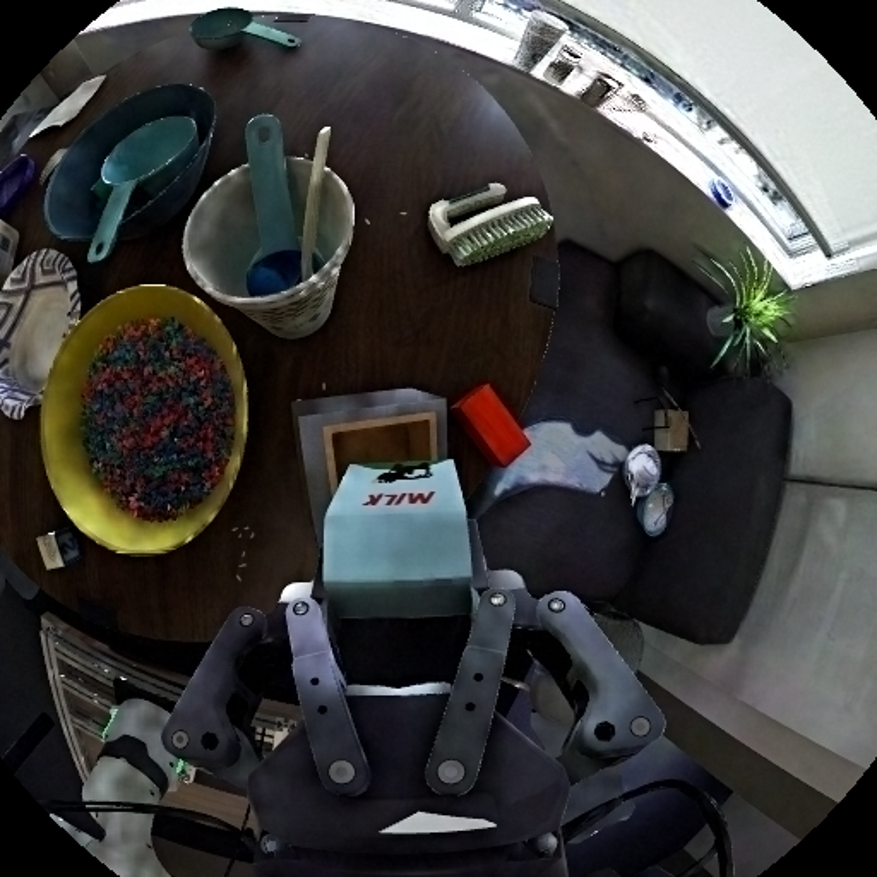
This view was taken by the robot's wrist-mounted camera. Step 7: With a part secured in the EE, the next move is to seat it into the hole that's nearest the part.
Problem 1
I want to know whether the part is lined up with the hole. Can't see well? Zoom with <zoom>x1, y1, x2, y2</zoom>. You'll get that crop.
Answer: <zoom>230, 280, 590, 640</zoom>
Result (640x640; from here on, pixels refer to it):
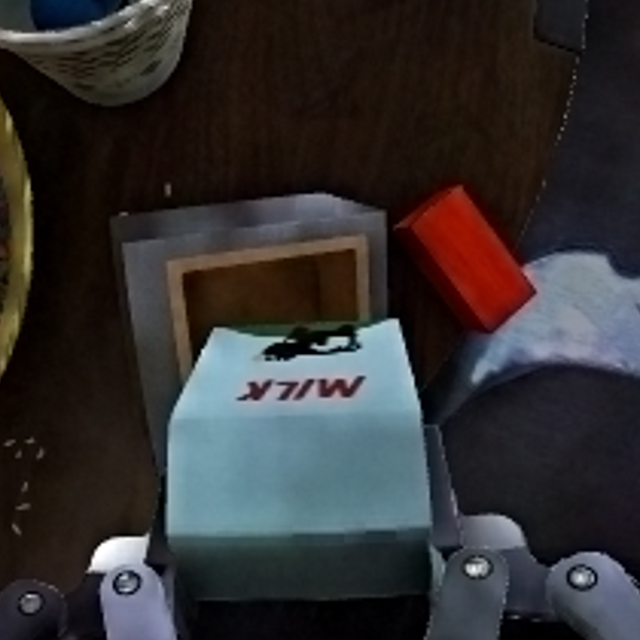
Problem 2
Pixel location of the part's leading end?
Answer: (312, 404)
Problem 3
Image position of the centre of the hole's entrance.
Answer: (278, 344)
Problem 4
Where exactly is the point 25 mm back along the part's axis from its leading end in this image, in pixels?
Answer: (309, 448)
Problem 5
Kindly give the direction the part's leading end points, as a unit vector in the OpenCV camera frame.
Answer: [-0.05, -0.28, 0.96]
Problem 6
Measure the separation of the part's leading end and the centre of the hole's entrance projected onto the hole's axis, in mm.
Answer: 30
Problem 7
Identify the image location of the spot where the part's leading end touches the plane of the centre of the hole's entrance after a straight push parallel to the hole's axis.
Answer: (278, 369)
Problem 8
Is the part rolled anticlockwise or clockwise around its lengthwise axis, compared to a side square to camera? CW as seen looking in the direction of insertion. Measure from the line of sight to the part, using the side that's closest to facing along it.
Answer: Anticlockwise
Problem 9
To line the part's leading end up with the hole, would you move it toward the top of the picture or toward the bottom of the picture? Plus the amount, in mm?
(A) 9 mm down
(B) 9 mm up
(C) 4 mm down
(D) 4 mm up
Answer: B
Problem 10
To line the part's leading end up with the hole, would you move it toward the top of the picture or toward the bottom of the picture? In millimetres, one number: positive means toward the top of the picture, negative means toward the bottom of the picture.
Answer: 9
